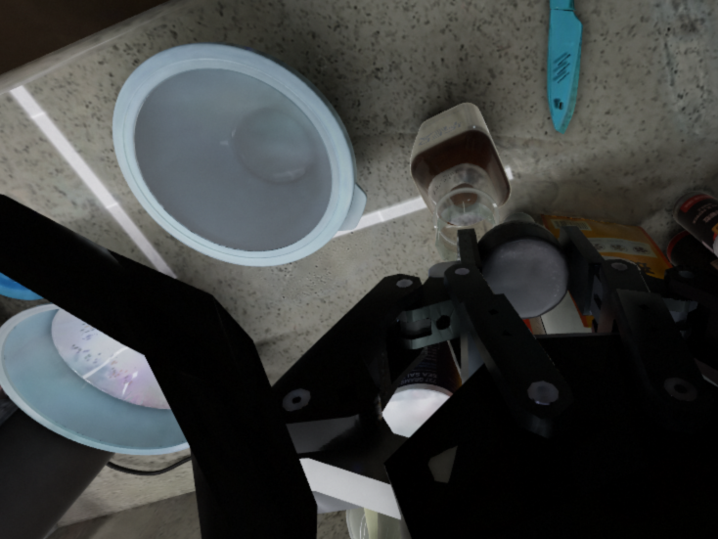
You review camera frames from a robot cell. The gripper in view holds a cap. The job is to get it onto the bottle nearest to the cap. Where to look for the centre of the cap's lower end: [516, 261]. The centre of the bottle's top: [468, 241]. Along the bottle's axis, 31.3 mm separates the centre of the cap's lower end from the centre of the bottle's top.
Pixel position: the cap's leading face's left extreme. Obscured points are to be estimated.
[472, 270]
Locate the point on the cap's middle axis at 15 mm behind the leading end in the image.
[523, 277]
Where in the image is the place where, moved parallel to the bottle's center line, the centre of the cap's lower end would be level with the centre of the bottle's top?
[506, 229]
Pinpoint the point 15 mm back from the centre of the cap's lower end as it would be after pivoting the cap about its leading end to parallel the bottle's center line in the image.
[522, 280]
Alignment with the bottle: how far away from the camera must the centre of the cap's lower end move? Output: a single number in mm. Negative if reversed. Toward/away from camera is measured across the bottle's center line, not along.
2.5
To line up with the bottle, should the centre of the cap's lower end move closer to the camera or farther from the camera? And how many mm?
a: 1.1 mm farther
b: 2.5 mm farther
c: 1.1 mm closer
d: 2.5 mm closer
b
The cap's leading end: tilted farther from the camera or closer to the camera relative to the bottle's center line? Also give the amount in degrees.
farther, 5.7 degrees
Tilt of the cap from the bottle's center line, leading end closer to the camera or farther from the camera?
farther
